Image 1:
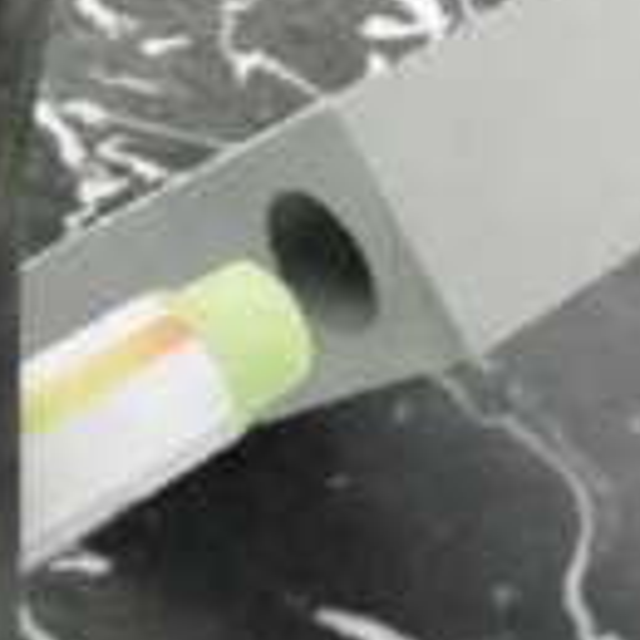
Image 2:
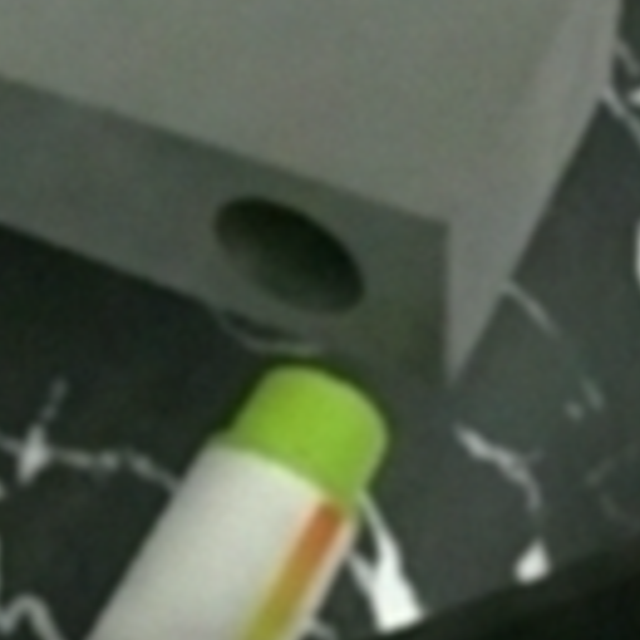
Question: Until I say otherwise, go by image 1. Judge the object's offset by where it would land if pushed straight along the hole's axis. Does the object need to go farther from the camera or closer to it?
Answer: Farther from the camera, by 7.6 mm.
